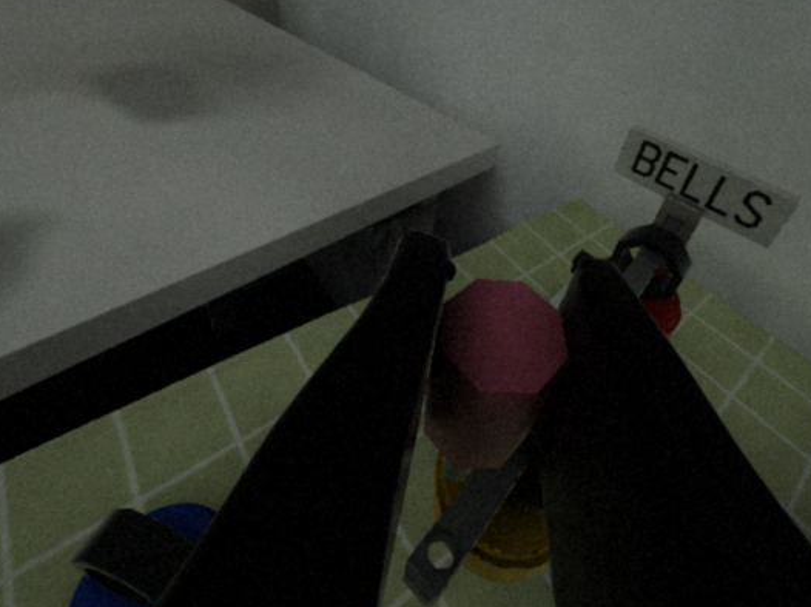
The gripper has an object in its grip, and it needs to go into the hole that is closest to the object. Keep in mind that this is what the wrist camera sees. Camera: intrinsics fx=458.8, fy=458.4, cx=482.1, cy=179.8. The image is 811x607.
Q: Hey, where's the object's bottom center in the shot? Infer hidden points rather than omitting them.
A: x=452, y=475
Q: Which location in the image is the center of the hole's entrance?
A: x=442, y=548
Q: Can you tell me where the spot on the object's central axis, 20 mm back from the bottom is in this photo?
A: x=469, y=429
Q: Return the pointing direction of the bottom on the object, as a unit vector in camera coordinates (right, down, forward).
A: [-0.17, 0.76, 0.63]
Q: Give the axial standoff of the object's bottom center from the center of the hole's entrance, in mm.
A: 28.8
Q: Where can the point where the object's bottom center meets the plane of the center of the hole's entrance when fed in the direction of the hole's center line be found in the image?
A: x=434, y=533
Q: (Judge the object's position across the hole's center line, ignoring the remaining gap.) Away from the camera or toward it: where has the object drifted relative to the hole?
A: Away from it
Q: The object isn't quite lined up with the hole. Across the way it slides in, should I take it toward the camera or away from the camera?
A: toward
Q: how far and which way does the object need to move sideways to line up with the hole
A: 2.6 mm right
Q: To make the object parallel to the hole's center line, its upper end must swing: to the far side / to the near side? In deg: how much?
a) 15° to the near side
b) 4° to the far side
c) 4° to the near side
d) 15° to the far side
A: b
